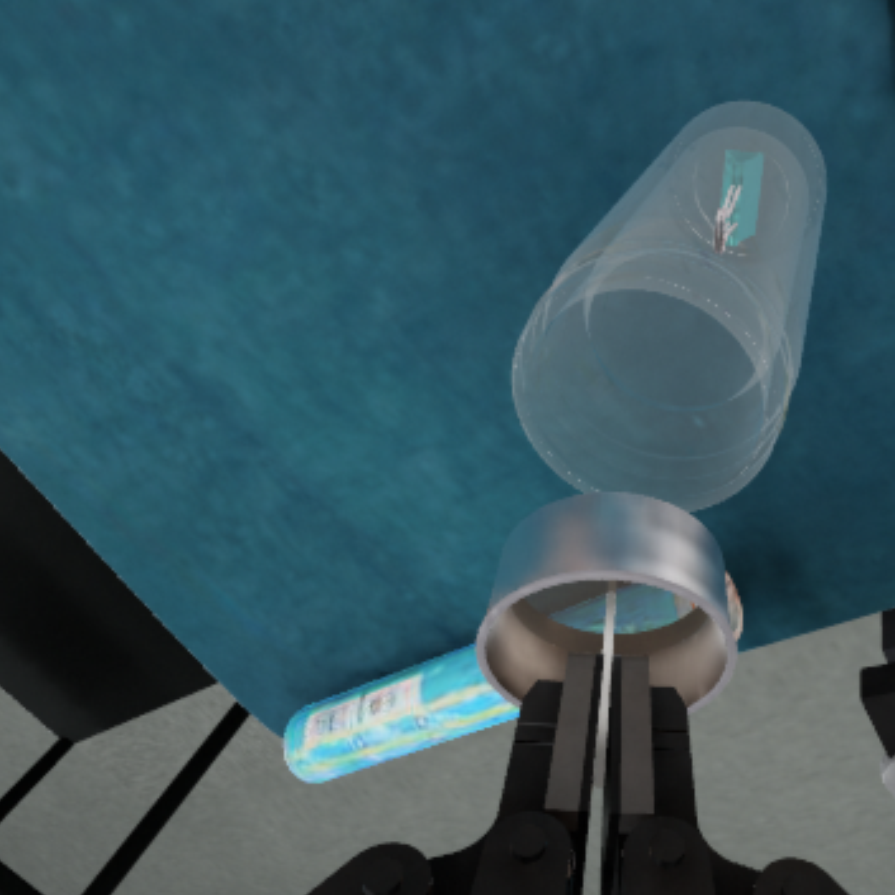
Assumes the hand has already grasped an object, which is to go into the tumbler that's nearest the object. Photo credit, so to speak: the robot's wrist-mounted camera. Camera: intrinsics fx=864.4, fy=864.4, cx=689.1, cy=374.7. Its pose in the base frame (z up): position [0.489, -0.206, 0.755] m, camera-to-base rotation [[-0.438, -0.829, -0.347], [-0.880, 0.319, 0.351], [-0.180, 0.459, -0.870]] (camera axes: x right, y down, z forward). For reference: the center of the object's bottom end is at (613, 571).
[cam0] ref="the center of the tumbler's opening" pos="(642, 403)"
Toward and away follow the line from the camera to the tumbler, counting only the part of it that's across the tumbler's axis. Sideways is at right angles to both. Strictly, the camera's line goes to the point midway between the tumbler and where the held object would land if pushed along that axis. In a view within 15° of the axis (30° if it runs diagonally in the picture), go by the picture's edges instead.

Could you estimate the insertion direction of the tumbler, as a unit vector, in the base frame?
[0.00, 0.00, -1.00]

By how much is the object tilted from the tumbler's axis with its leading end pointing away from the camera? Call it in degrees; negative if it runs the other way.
-5

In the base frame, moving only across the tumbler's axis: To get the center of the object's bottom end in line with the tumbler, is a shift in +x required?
yes

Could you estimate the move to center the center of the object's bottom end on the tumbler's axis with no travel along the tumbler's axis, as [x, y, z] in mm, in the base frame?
[24.3, -13.8, 0.0]

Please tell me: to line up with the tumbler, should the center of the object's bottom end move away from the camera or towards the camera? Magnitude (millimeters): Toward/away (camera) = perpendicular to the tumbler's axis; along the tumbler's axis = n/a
26.6 mm towards

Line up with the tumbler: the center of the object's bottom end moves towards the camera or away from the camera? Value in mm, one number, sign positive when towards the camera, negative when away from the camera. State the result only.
26.6

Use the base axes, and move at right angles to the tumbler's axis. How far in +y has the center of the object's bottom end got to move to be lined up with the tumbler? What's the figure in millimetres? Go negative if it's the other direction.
-13.8

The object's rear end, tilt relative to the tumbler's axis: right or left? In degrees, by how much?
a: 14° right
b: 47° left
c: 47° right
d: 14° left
a

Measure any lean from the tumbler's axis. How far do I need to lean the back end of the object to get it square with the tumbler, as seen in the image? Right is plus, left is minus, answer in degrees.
-14°
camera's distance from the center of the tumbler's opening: 19.2 cm
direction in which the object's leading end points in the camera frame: [-0.02, -0.60, 0.80]
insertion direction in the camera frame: [0.18, -0.46, 0.87]
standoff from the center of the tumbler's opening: 23.8 mm
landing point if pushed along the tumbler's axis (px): (638, 505)
